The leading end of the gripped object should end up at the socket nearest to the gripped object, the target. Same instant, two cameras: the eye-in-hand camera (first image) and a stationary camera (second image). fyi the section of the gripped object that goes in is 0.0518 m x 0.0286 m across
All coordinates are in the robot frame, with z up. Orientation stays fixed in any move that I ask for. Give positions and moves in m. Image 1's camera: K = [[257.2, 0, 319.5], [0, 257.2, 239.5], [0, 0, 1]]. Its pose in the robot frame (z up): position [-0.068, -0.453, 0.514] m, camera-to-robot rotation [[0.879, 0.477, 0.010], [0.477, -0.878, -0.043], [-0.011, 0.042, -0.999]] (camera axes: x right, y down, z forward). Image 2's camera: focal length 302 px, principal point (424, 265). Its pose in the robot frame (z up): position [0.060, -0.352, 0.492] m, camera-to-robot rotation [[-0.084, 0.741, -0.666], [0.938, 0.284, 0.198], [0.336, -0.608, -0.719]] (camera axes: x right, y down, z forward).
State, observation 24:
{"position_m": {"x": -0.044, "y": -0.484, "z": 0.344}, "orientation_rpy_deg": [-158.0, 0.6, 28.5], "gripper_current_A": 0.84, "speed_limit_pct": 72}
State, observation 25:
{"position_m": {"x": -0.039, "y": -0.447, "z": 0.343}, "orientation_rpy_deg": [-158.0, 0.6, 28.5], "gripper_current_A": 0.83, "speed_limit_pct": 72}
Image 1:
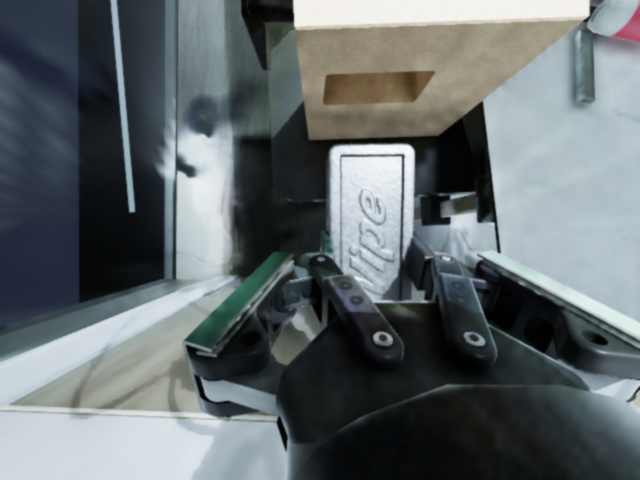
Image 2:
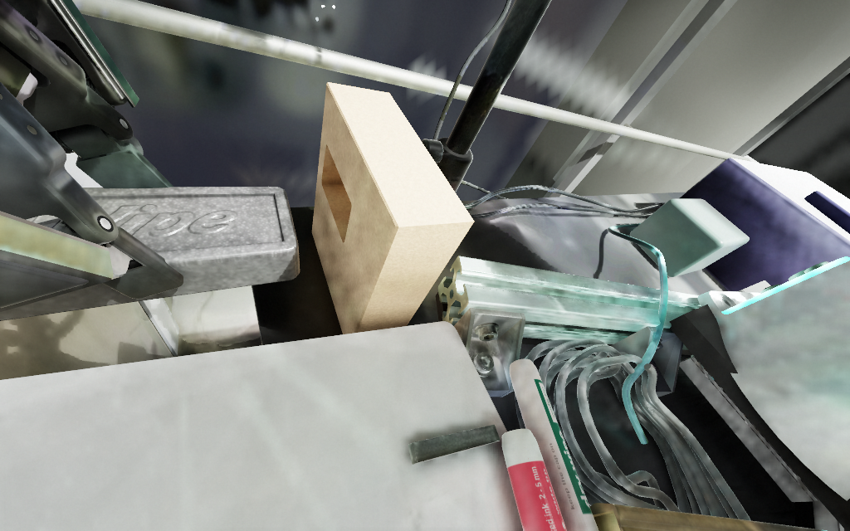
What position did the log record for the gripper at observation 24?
{"x": -0.044, "y": -0.484, "z": 0.344}
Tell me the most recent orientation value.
[-158.0, 0.6, 28.5]
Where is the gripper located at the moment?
{"x": -0.039, "y": -0.447, "z": 0.343}
